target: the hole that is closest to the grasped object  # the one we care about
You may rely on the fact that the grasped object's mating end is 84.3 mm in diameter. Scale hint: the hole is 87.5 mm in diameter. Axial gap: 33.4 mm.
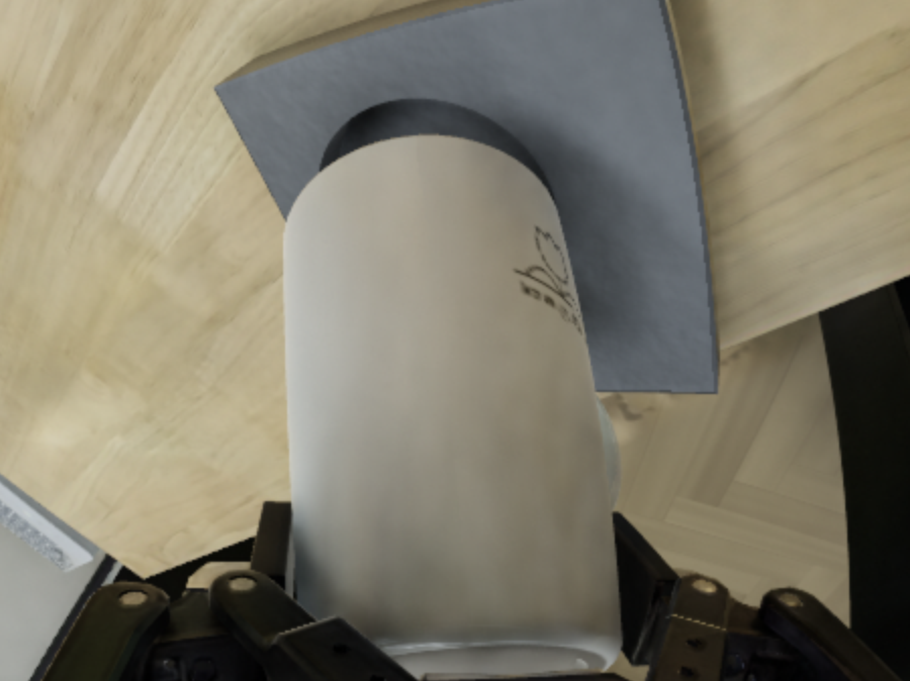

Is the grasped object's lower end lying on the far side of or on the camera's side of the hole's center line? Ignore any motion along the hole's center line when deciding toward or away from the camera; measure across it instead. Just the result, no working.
camera's side
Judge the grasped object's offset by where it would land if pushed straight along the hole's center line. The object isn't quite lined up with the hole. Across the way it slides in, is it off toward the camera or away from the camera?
toward
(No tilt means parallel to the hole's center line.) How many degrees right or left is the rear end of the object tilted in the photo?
24° right.
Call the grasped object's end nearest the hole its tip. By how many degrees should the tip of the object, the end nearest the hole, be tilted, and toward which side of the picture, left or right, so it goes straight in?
24° to the right
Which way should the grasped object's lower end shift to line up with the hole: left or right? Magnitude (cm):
left, 0.2 cm
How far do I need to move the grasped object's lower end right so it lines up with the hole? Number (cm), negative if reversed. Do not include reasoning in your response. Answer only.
-0.2
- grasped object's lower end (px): (422, 246)
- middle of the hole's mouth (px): (433, 213)
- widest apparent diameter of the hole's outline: 251 px
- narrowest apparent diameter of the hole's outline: 200 px
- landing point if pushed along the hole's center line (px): (451, 195)
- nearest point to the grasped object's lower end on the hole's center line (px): (402, 265)
